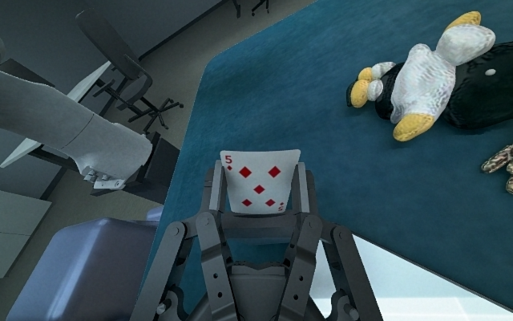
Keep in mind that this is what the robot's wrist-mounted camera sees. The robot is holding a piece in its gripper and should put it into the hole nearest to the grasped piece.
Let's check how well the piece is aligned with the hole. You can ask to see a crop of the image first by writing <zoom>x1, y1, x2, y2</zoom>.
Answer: <zoom>200, 130, 310, 240</zoom>
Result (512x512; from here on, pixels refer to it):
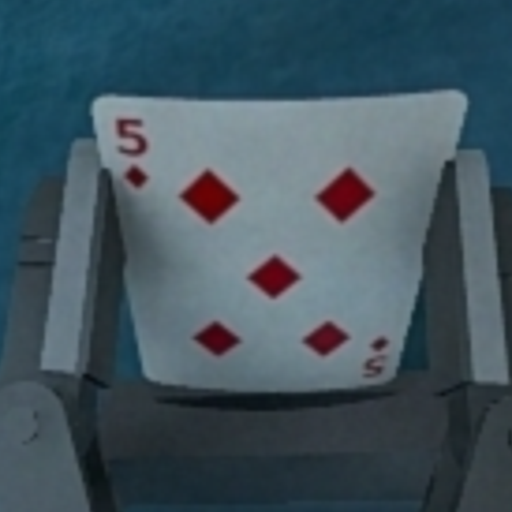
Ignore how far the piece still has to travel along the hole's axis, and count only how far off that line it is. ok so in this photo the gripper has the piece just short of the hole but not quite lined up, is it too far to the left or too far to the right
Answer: too far to the left
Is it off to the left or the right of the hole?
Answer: left
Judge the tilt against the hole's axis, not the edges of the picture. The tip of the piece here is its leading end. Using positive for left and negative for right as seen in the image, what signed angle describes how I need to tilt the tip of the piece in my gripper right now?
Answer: -4°
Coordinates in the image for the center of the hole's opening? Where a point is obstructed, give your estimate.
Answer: (277, 402)
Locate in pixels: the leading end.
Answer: (269, 386)
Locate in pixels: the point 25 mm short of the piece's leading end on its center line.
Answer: (272, 325)
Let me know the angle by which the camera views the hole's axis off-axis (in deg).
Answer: 26 deg
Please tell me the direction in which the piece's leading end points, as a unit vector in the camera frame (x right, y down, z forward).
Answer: [-0.01, 0.70, 0.71]
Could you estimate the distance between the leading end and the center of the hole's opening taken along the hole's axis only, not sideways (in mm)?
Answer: 3.3 mm
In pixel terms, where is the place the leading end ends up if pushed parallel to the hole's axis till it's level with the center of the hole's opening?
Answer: (270, 393)
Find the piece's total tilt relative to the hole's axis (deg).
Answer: 4 deg
